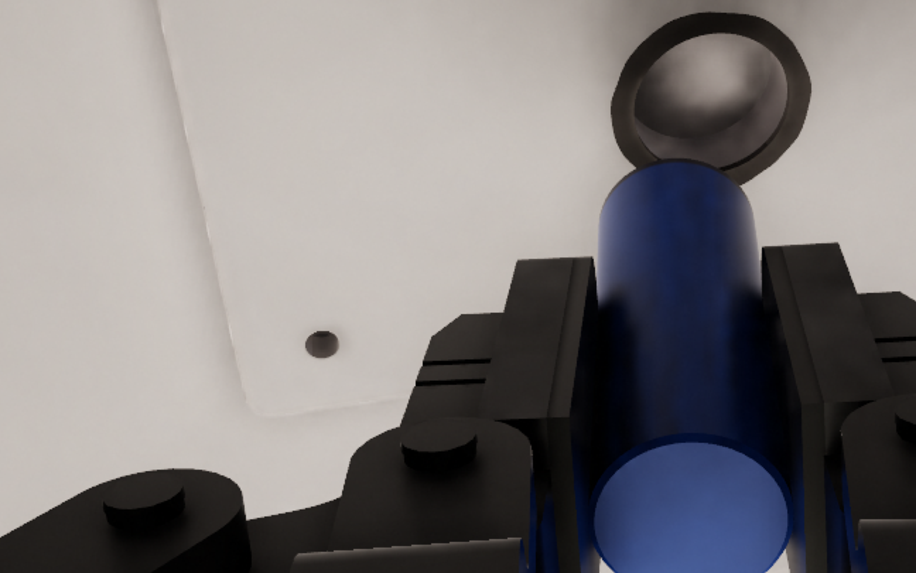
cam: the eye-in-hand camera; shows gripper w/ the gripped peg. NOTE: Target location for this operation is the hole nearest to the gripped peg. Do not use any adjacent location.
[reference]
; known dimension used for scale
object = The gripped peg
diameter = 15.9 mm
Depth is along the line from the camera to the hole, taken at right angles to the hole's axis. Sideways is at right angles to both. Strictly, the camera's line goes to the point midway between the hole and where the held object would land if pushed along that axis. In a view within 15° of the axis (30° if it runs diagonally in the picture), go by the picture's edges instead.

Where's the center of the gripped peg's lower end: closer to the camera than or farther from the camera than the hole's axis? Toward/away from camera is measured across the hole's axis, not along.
farther
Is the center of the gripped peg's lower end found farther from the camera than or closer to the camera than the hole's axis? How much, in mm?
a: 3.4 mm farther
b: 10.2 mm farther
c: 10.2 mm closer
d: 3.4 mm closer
a
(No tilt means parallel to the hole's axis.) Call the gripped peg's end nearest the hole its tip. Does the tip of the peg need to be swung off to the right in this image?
No.
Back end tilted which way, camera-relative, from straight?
Toward the camera.
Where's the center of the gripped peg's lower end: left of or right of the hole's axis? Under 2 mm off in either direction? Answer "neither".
left
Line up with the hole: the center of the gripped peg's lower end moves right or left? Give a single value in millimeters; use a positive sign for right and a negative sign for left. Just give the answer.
8.4
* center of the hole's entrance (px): [712, 105]
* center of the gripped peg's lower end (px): [676, 226]
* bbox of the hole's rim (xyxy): [634, 33, 789, 172]
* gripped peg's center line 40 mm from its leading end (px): [687, 454]
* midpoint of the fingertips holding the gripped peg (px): [683, 382]
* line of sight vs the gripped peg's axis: 28°
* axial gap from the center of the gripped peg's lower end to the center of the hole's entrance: 13.5 mm
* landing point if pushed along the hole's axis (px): [651, 160]
